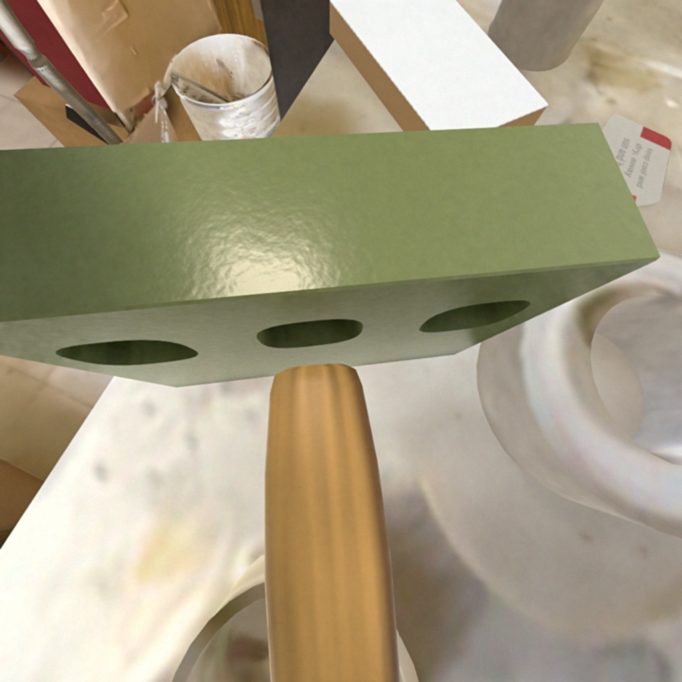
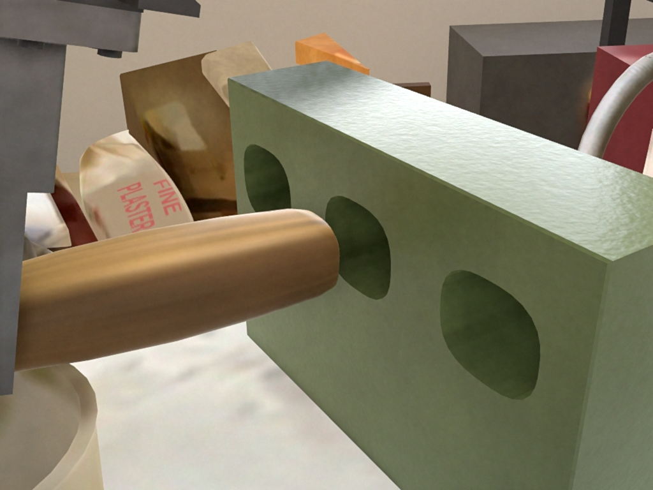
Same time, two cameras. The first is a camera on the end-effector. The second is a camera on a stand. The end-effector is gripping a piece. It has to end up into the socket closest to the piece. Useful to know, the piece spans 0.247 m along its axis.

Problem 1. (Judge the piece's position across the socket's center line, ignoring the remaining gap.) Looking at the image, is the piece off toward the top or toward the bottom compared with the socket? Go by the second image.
It's off toward the top of the image.
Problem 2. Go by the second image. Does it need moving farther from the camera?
Yes.
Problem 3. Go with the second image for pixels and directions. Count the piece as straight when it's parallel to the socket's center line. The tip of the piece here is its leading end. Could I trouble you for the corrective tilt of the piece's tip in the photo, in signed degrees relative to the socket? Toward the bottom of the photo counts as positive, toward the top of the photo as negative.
-4°
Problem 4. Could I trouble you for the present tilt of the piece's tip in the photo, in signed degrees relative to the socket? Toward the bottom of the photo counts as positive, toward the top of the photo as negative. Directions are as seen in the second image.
+4°
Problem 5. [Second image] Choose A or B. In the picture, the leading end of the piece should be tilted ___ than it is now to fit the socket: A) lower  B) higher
B
